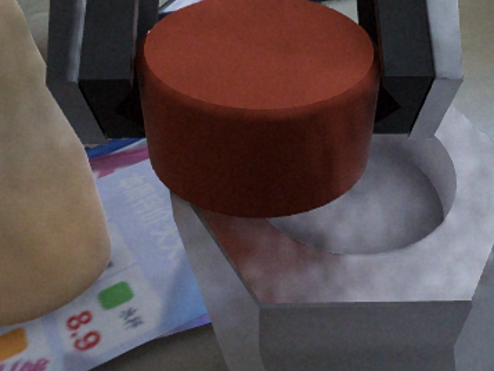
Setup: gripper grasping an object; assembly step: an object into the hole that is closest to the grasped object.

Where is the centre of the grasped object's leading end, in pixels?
(260, 142)

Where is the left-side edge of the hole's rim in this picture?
(244, 159)

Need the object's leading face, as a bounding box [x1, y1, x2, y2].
[148, 82, 369, 218]

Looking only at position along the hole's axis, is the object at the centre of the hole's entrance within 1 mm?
No

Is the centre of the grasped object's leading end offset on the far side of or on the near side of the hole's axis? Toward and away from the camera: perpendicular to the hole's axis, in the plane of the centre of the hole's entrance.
Near side

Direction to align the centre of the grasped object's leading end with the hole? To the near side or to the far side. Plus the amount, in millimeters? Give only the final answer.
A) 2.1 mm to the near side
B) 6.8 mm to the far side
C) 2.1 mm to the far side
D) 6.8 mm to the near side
B

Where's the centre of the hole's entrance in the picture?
(350, 168)

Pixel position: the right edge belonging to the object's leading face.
(369, 149)

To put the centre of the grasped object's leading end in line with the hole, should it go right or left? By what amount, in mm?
Right, 17.7 mm

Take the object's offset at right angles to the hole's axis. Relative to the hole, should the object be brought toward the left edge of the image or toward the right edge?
It should be brought toward the right edge.

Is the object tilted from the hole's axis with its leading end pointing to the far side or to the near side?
Near side

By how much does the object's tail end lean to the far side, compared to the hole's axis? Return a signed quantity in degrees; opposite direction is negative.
7

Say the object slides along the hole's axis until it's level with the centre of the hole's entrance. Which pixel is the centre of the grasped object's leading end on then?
(260, 185)

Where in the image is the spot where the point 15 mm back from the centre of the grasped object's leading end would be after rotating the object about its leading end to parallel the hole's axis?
(260, 77)

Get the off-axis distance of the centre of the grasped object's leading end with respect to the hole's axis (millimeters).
18.9 mm
